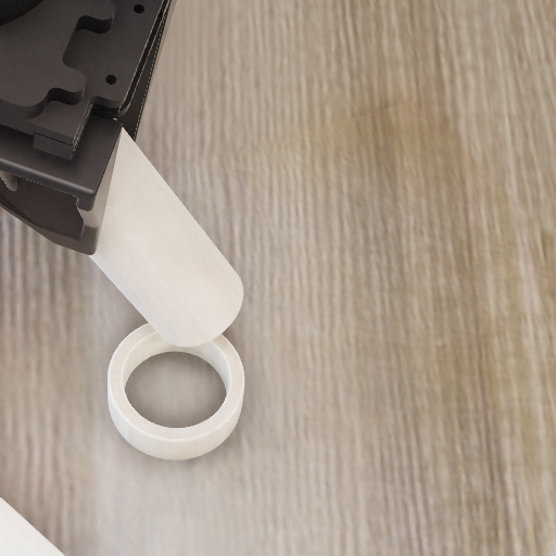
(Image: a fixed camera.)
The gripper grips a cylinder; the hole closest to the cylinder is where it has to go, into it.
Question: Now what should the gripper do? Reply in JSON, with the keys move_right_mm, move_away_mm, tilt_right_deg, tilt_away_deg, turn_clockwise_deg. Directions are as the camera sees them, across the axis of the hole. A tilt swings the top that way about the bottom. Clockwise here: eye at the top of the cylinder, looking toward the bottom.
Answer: {"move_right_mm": -5.4, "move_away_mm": -18.5, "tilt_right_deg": 28, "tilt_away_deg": -5, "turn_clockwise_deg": 0}
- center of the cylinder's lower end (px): (198, 304)
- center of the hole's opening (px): (176, 377)
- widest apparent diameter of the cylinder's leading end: 98 px
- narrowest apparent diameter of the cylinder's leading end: 72 px
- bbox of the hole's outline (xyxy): [122, 329, 230, 428]
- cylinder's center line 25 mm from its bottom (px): (161, 260)
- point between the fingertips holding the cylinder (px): (89, 199)
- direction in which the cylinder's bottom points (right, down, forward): [0.40, 0.53, 0.75]
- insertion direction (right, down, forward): [-0.08, 0.49, 0.87]
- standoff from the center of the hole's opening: 13.8 mm
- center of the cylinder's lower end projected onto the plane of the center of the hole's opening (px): (197, 325)
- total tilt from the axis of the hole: 28 degrees
